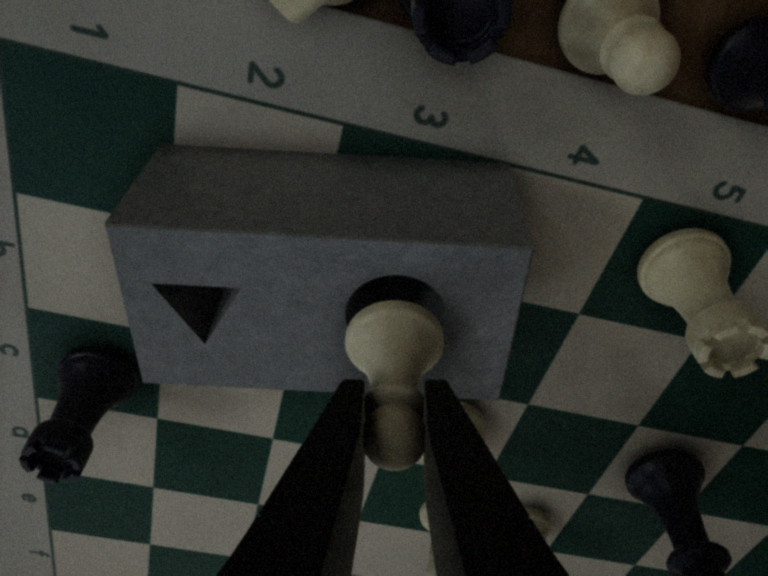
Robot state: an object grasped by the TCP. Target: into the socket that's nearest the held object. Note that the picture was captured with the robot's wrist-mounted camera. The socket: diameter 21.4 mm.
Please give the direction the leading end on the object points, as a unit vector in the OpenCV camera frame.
[0.01, -0.62, 0.78]
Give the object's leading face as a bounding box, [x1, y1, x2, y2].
[346, 297, 442, 369]
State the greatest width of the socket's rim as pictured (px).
101 px
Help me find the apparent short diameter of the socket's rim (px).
78 px
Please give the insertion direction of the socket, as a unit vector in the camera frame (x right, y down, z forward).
[0.02, -0.60, 0.80]
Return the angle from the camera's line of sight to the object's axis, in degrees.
43 degrees
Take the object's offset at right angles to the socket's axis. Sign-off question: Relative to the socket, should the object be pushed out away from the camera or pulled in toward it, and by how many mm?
In toward the camera, 2.5 mm
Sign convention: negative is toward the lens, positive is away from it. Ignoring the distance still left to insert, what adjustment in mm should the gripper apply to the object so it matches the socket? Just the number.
-2.5
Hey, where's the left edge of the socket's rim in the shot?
(345, 316)
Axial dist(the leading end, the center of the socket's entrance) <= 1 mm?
No
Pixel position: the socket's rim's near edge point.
(395, 275)
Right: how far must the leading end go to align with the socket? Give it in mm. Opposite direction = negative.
+0.2
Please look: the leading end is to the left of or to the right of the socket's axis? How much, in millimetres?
Left, 0.2 mm
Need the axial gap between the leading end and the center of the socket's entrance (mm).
3.2 mm
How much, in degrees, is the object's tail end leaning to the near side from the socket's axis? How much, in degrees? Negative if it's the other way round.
-2
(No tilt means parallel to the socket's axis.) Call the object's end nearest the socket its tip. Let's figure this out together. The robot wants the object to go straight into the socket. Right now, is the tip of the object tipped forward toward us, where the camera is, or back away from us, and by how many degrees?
Forward toward us, 2 degrees.
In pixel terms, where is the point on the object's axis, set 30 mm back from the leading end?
(394, 452)
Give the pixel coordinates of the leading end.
(394, 335)
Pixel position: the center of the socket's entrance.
(395, 316)
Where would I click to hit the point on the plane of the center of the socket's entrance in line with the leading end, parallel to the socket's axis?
(394, 325)
